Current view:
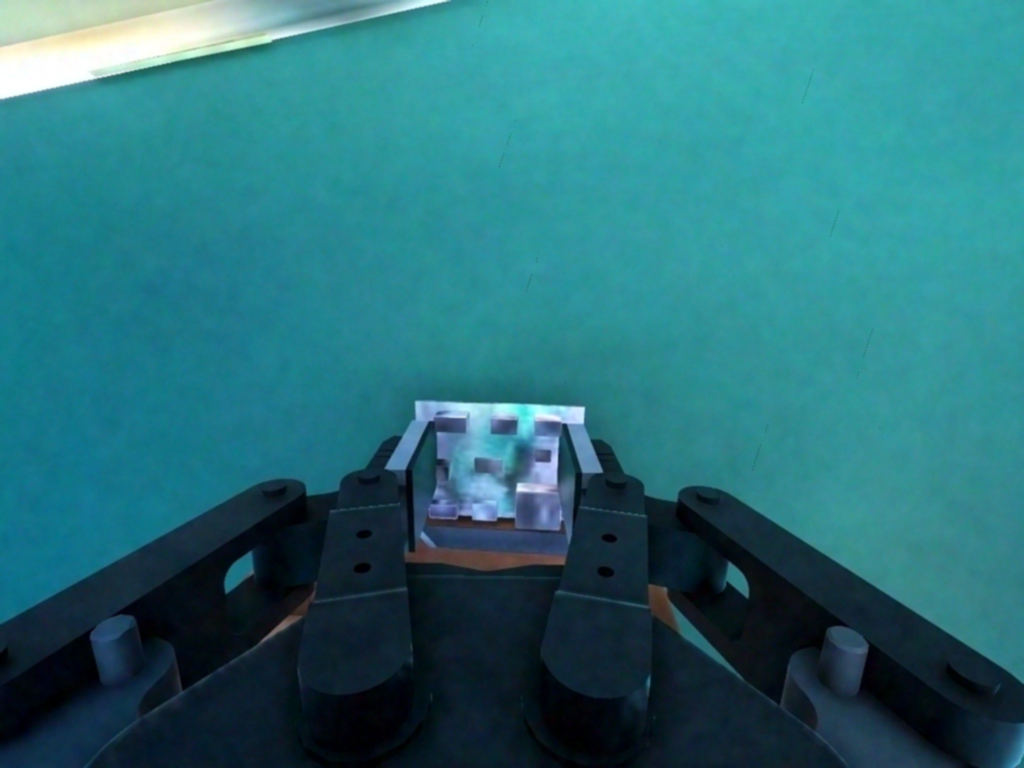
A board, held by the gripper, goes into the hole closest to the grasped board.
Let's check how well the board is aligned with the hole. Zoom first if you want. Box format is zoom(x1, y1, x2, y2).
zoom(360, 300, 730, 670)
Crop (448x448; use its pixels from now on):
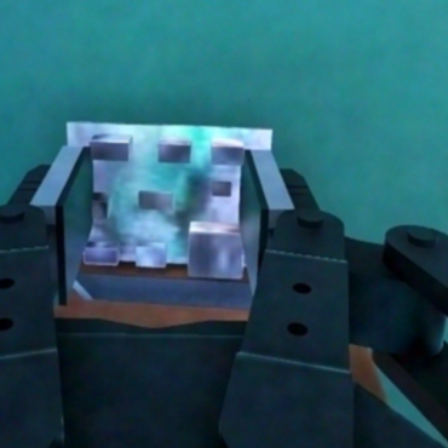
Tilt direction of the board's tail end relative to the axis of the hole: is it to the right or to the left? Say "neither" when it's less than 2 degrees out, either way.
neither
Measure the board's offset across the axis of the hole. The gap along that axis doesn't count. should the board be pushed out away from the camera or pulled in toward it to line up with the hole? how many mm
pulled in toward the camera, 7.8 mm
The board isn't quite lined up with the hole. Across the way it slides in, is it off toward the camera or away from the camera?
away
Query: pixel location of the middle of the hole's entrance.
x=179, y=291
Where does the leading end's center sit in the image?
x=165, y=268
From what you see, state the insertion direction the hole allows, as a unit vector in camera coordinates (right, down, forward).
[-0.03, 0.97, 0.24]
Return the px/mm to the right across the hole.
4.0
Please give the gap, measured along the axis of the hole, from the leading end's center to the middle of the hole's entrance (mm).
1.8
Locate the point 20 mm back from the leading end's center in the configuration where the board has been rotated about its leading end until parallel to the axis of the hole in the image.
x=167, y=198
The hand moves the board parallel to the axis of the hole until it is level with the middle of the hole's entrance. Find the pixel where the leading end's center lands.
x=165, y=275
